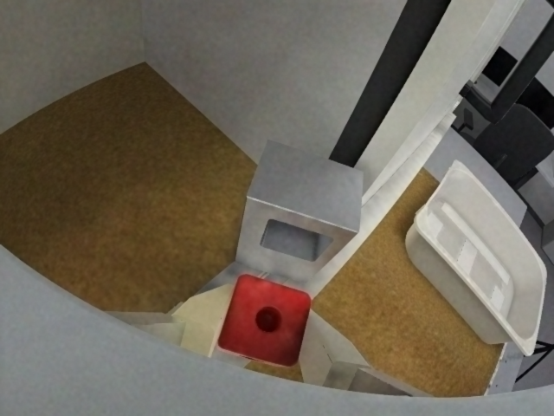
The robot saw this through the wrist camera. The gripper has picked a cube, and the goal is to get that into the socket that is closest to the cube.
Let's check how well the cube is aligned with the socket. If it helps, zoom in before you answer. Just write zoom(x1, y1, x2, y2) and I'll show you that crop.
zoom(170, 160, 400, 390)
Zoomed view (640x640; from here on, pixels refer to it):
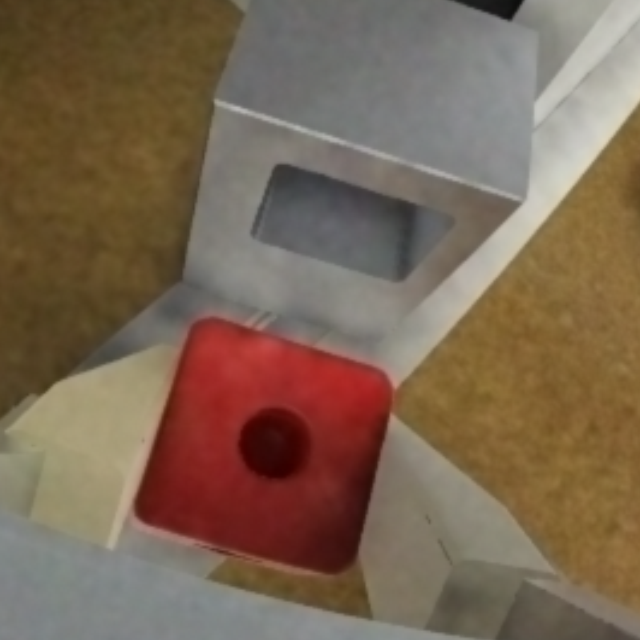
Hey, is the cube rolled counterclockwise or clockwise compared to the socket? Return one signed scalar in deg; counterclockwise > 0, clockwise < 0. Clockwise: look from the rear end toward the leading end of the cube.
-2
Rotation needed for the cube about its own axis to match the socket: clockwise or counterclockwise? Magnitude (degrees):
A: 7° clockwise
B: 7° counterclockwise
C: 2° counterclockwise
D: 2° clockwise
C
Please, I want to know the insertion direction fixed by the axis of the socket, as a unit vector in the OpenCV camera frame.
[0.23, -0.80, 0.55]
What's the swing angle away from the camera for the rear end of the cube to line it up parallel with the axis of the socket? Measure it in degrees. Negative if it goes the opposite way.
1
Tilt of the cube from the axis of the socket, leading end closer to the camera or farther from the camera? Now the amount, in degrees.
1° farther
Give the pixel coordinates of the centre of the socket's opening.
[345, 229]
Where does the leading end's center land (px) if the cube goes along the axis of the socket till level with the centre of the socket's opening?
[318, 213]
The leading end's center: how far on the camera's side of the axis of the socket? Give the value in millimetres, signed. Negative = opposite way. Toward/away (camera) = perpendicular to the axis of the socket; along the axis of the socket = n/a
3.9
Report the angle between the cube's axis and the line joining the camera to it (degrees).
73
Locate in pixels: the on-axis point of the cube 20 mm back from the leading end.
[250, 471]
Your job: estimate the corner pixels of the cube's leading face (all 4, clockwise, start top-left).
[200, 306], [401, 369], [341, 409], [179, 358]
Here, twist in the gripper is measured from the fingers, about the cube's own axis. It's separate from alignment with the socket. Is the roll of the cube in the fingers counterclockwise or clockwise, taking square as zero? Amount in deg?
3° clockwise
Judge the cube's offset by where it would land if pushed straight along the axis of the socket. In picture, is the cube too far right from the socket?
No
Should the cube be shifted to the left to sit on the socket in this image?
No
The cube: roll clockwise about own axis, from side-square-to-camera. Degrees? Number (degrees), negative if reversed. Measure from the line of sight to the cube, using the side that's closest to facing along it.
8
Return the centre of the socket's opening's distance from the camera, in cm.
15.4 cm
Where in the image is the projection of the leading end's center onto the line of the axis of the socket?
[309, 378]
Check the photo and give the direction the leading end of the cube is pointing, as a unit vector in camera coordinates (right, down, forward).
[0.24, -0.80, 0.55]
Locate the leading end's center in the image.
[279, 365]
